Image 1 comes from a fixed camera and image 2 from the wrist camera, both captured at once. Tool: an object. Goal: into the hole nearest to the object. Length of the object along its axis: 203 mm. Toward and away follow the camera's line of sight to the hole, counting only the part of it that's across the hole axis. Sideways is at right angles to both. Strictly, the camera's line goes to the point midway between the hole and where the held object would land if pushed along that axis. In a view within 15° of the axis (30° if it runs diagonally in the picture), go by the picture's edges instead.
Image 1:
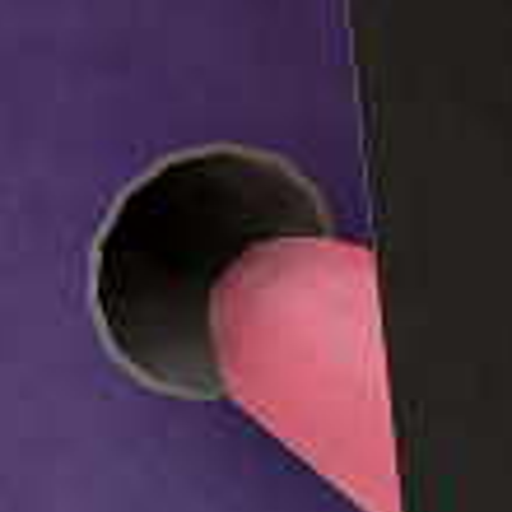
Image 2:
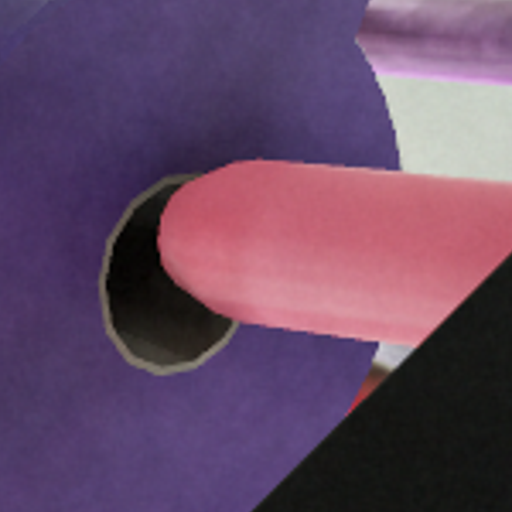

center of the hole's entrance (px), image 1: (214, 271)
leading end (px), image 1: (273, 303)
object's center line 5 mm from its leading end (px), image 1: (316, 340)
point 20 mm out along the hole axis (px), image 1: (381, 369)
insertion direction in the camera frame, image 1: [-0.49, -0.23, 0.84]
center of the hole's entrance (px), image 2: (181, 274)
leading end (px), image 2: (197, 234)
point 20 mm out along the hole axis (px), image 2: (401, 354)
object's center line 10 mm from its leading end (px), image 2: (316, 250)
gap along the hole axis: 1 mm
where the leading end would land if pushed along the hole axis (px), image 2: (183, 229)
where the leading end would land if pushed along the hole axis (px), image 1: (261, 296)

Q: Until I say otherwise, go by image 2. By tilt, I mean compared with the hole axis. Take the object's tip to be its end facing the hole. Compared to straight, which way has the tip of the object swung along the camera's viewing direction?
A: Toward the camera

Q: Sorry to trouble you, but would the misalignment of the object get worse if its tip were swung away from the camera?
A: No

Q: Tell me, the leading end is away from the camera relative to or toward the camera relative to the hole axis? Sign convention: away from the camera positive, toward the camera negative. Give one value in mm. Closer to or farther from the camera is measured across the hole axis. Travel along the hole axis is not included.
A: -1

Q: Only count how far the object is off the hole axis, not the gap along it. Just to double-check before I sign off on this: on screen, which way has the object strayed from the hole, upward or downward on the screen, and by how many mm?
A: Upward, 3 mm

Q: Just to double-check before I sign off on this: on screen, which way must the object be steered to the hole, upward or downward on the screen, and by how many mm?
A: Downward, 3 mm
